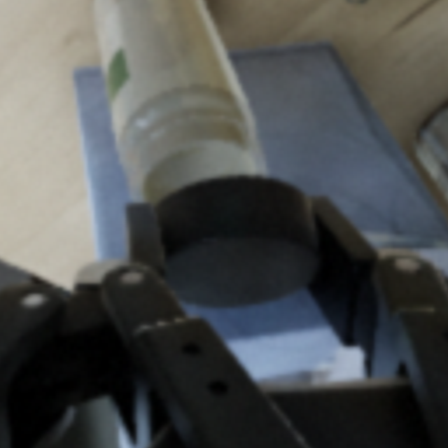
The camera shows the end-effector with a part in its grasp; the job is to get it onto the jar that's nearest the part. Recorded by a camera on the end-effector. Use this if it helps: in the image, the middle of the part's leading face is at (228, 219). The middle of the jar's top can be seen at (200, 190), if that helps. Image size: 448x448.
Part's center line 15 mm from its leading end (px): (235, 273)
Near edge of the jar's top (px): (185, 143)
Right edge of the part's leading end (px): (311, 207)
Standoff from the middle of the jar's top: 11.6 mm
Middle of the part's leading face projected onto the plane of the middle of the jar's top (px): (217, 187)

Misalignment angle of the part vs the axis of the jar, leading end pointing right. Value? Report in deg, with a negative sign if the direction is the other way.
9

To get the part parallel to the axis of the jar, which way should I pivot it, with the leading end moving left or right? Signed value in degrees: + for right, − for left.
-9

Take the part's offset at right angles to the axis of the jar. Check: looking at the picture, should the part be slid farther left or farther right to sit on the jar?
Farther left

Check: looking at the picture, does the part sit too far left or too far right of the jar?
Too far right

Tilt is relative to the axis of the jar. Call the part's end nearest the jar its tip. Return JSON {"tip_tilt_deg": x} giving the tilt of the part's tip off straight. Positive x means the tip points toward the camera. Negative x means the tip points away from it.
{"tip_tilt_deg": 9}

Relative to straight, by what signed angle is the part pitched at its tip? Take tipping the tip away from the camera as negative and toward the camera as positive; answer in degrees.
+9°
